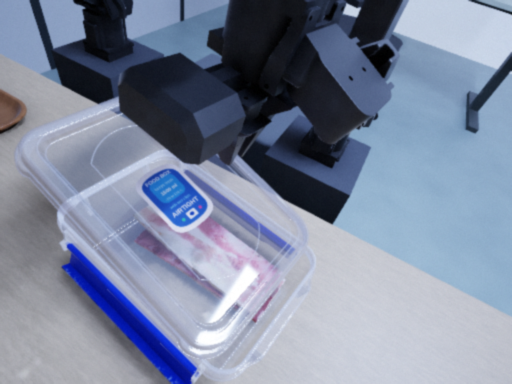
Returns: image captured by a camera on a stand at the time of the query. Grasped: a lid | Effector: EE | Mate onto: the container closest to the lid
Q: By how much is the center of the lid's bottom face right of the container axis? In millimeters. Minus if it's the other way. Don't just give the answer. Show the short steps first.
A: Bottom at [177, 201], container at [190, 233]
Gap along the axis ≈ 30.4 mm
Pushed straight on, it lands at [177, 223]
Its miss has a component of 12.5 px left
Scale that way ≈ 1.17 px/mm
Offset = 12.5 / 1.17 = 10.7 mm
So: -10.7
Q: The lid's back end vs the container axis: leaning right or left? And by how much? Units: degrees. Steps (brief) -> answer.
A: Bottom at [177, 201]
10 mm back along its center line: [180, 195]
If it were straight, that would be at [177, 193]
The difference has a component of 2.4 px right
At about 1.31 px/mm, that's 2.4 / 1.31 = 1.8 mm
Its back end leans asin(1.8 / 10) = 10° that way, so its bottom points left
So: 10 degrees right
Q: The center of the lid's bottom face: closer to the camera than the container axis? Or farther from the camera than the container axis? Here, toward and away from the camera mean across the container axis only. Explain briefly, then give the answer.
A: Bottom at [177, 201], container at [190, 233]
Gap along the axis ≈ 30.4 mm
Pushed straight on, it lands at [177, 223]
Its miss has a component of 10.4 px farther from the camera
Scale that way ≈ 0.94 px/mm
Offset = 10.4 / 0.94 = 11.1 mm
So: Farther
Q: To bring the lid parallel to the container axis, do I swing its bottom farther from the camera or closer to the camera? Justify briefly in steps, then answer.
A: Bottom at [177, 201]
10 mm back along its center line: [180, 195]
If it were straight, that would be at [177, 193]
The difference has a component of 1.9 px closer to the camera
At about 0.95 px/mm, that's 1.9 / 0.95 = 2.0 mm
Its back end leans asin(2.0 / 10) = 12° that way, so its bottom points farther from the camera
So: Closer
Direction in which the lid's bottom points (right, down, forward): [-0.38, 0.49, 0.78]
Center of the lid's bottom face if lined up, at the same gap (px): [191, 212]
